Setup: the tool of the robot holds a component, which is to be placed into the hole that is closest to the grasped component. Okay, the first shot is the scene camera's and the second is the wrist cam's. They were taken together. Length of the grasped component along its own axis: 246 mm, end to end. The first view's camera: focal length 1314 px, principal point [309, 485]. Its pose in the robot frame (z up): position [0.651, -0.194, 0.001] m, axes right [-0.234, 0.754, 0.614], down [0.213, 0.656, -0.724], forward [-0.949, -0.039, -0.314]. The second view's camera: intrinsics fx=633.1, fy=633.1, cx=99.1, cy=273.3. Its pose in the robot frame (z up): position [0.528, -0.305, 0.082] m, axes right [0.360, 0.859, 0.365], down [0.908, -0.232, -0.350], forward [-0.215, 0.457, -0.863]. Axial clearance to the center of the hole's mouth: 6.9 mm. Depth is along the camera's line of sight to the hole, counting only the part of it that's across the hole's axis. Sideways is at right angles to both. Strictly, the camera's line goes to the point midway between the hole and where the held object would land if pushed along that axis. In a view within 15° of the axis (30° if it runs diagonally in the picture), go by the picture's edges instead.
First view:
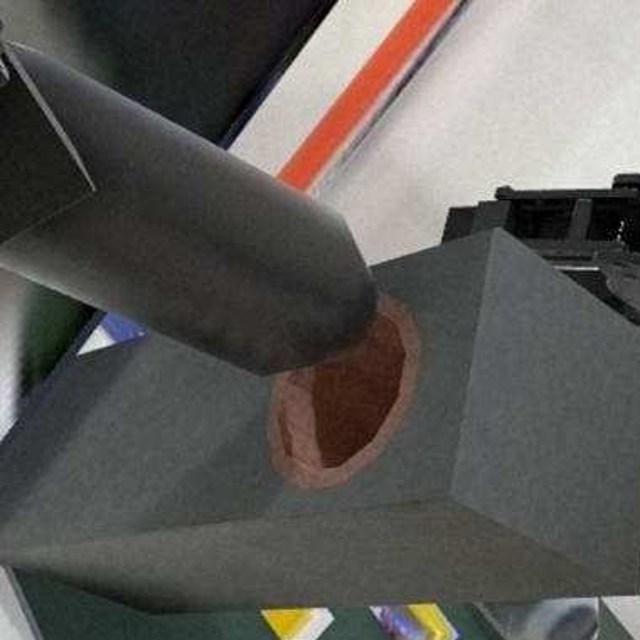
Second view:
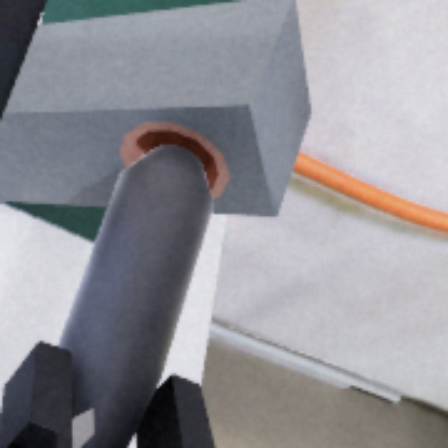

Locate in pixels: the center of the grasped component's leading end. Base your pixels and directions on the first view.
[340, 313]

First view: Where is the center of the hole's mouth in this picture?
[339, 388]

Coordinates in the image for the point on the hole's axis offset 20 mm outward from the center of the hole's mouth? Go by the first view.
[231, 330]

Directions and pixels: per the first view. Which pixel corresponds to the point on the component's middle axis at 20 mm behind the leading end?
[230, 261]

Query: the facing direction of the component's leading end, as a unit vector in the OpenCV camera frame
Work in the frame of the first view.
[0.70, 0.24, 0.67]

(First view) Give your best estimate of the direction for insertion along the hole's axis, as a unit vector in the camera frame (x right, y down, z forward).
[0.71, 0.33, 0.62]

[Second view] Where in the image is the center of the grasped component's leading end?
[175, 163]

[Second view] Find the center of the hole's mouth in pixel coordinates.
[173, 165]

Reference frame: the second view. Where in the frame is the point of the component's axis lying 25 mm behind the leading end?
[146, 249]

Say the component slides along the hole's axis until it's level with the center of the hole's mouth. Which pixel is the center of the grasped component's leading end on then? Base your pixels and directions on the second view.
[184, 144]

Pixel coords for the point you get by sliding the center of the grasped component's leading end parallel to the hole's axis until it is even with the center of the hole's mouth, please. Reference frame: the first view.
[374, 334]

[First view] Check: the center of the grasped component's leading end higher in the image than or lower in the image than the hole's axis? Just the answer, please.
Higher

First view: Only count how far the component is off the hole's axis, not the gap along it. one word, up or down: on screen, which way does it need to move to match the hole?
down

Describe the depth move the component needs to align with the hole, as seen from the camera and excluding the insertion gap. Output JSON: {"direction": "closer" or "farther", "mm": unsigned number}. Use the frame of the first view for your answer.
{"direction": "farther", "mm": 0.9}

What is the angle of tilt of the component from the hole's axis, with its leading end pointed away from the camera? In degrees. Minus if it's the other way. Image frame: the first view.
4.9

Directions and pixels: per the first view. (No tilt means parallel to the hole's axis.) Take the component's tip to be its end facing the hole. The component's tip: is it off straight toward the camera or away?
Away, by 4.9°.

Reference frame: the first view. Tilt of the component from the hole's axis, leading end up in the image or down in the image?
Up

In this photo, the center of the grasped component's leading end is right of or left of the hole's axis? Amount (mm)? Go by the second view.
0.3 mm right
